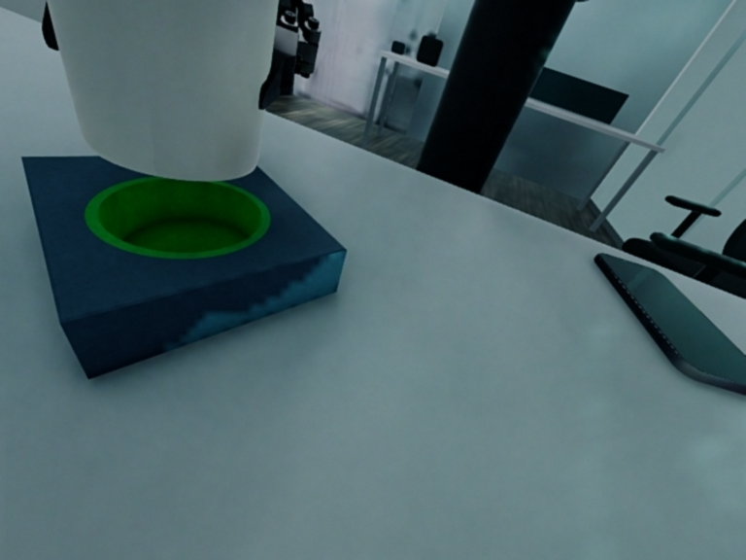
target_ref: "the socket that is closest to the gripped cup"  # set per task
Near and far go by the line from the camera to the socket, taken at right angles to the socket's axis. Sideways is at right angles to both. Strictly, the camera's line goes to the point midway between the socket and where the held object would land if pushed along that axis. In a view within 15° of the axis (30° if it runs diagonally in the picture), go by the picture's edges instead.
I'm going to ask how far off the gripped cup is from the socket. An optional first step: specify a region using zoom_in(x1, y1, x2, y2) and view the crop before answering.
zoom_in(0, 0, 450, 450)
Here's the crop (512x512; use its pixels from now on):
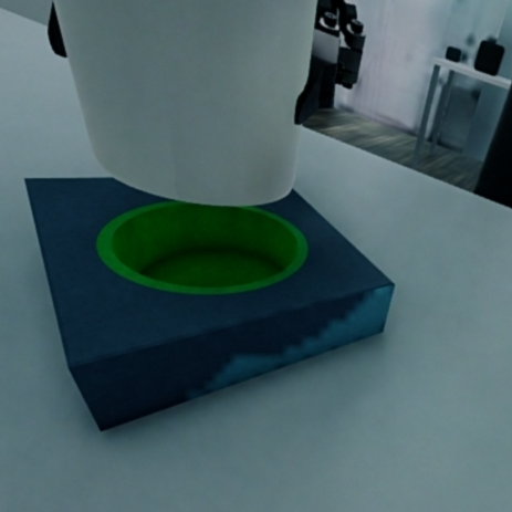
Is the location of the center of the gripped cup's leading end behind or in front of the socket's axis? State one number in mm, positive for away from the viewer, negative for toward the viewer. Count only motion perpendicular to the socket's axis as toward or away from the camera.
7.5
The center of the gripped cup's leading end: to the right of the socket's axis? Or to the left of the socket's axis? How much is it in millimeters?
0.4 mm left
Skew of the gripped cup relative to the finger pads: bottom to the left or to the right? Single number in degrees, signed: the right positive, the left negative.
0
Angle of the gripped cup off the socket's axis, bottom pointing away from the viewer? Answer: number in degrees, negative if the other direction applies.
0
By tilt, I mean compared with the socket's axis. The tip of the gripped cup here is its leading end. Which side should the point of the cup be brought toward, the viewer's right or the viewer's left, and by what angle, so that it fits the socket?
The viewer's right, 3°
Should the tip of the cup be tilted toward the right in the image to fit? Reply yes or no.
yes
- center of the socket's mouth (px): (214, 239)
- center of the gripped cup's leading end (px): (205, 171)
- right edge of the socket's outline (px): (296, 240)
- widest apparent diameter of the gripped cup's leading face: 196 px
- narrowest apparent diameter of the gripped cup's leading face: 62 px
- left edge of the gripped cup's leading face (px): (97, 156)
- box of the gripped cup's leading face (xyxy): [97, 139, 291, 208]
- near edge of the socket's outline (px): (219, 287)
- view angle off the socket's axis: 60°
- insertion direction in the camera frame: [-0.26, 0.75, 0.61]
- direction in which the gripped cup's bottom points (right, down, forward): [-0.30, 0.76, 0.57]
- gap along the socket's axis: 31.2 mm
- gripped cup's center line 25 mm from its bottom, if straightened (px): (198, 110)
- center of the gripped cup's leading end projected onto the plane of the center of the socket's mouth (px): (212, 232)
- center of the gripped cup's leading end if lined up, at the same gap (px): (207, 177)
